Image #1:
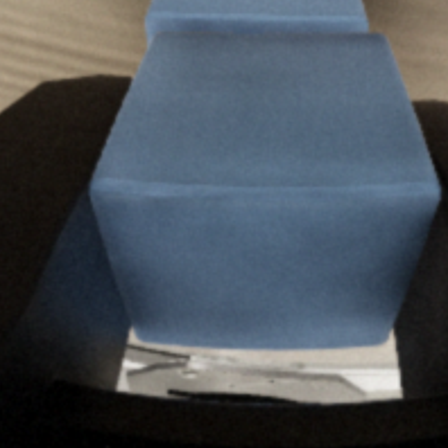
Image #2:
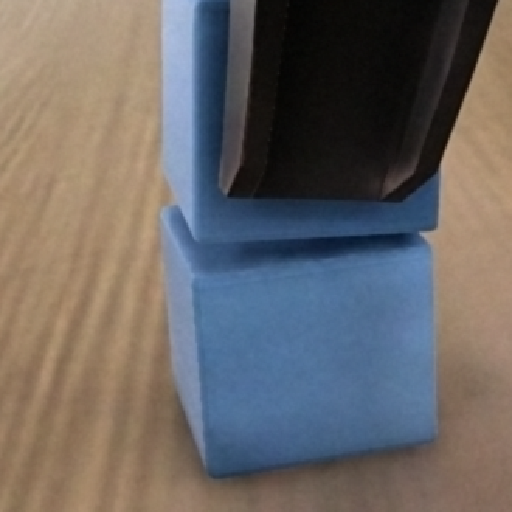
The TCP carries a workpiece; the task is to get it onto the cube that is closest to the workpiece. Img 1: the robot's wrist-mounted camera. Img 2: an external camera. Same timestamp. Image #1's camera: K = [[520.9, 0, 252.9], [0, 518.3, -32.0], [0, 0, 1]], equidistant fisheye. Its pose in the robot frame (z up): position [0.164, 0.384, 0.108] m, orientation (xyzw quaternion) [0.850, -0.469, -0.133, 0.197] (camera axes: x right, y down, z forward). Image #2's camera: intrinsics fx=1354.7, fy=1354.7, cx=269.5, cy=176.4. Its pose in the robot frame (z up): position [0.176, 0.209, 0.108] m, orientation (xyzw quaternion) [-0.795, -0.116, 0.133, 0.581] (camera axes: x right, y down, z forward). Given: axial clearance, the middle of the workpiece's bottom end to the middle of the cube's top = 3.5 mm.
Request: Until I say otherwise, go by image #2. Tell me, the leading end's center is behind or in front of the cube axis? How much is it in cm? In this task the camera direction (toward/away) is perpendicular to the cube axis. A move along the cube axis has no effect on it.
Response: 0.20 cm in front
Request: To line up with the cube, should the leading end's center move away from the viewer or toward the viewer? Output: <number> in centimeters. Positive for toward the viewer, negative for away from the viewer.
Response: -0.20
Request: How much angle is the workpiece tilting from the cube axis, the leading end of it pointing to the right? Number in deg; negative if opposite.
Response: -5
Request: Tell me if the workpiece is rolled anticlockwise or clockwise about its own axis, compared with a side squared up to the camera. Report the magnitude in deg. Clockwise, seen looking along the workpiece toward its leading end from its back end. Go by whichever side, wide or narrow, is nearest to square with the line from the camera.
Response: 13 degrees anticlockwise
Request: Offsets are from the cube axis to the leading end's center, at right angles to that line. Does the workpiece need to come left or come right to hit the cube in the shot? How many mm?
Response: Left, 0.7 mm
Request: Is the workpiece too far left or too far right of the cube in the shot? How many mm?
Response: Right, 0.7 mm
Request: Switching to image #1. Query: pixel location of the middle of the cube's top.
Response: (254, 105)
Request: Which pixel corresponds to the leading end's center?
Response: (268, 121)
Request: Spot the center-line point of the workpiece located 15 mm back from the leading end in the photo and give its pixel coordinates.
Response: (267, 202)
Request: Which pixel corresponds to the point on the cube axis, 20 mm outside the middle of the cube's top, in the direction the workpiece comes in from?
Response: (246, 221)
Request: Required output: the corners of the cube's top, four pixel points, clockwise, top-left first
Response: (139, 16), (371, 22), (346, 172), (161, 166)
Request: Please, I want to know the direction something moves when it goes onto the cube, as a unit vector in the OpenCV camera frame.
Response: [0.04, -0.46, 0.89]
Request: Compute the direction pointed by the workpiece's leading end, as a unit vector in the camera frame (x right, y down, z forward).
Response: [0.03, -0.38, 0.93]
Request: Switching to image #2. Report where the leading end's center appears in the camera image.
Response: (291, 199)
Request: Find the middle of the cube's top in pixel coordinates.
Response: (287, 221)
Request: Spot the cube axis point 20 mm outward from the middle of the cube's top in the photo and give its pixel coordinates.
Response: (275, 65)
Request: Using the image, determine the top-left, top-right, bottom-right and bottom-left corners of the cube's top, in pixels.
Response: (158, 202), (368, 174), (435, 243), (189, 278)
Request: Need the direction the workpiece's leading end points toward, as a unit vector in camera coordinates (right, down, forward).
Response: [-0.02, 0.96, 0.28]
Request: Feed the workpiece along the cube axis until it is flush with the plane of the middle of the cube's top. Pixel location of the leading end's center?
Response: (293, 226)
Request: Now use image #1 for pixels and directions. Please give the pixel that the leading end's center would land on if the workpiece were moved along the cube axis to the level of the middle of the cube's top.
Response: (269, 104)
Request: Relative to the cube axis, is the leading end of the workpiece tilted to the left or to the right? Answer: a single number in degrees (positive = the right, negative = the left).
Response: 0
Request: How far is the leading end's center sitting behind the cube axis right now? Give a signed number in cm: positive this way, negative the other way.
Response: -0.04
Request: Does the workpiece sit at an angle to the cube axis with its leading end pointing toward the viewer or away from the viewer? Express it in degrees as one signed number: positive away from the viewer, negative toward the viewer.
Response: 5
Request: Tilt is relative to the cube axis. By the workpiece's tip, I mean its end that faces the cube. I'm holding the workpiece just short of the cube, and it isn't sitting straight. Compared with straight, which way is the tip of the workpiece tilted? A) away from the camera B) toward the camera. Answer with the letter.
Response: A
